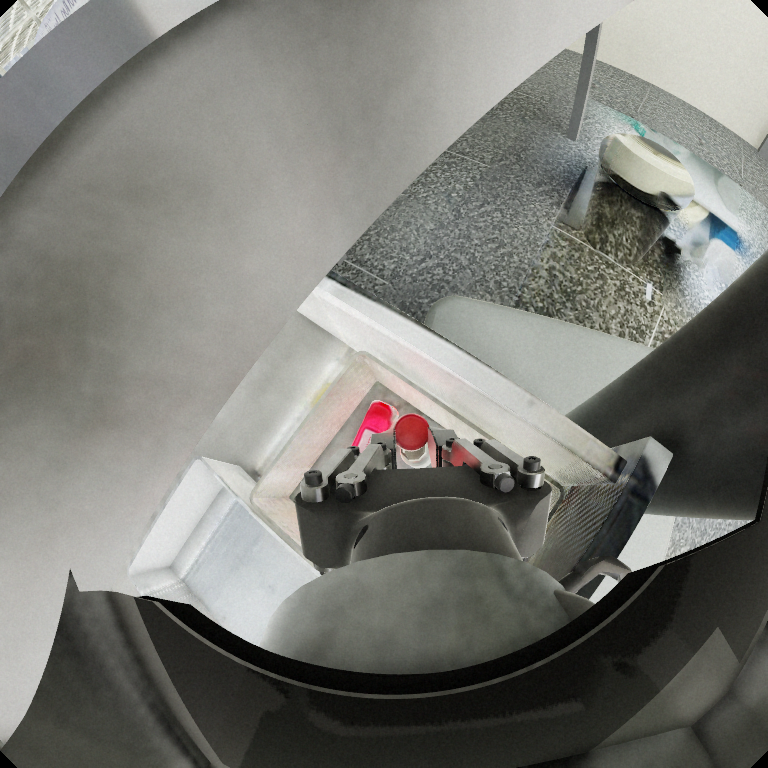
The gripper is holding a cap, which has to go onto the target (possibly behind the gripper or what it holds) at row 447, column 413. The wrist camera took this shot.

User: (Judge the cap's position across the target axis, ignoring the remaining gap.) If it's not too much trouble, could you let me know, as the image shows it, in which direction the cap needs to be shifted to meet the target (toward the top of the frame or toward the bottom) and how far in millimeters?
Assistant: Toward the bottom of the frame, 7.4 mm
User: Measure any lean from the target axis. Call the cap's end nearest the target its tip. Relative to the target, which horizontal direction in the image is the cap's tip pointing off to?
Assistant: Left
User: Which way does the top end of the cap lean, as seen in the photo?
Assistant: Right
